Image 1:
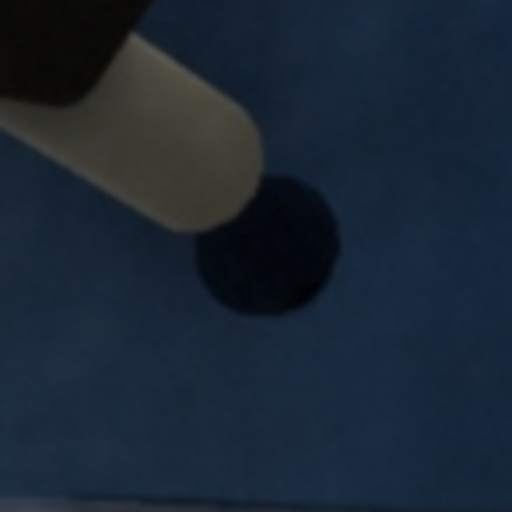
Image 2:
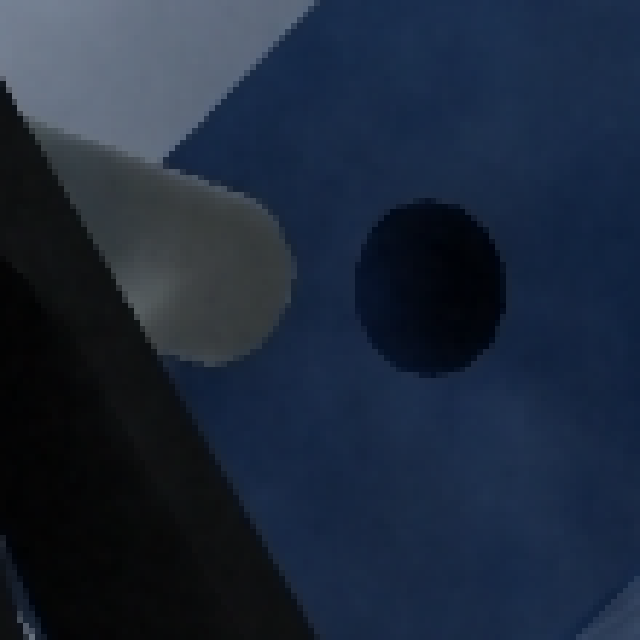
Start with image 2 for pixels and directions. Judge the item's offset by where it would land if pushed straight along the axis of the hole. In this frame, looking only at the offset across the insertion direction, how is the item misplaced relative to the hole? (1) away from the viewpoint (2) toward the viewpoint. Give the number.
1
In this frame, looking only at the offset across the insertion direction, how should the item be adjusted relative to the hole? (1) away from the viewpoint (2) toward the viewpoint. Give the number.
2
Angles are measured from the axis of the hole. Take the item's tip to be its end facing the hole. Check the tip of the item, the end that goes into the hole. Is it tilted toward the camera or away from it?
Away from it
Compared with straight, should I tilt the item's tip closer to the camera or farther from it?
Closer to the camera.
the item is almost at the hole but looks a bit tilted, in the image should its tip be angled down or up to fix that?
its tip should be angled up.
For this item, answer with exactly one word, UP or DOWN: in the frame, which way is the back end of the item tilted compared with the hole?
UP
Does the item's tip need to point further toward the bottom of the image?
No
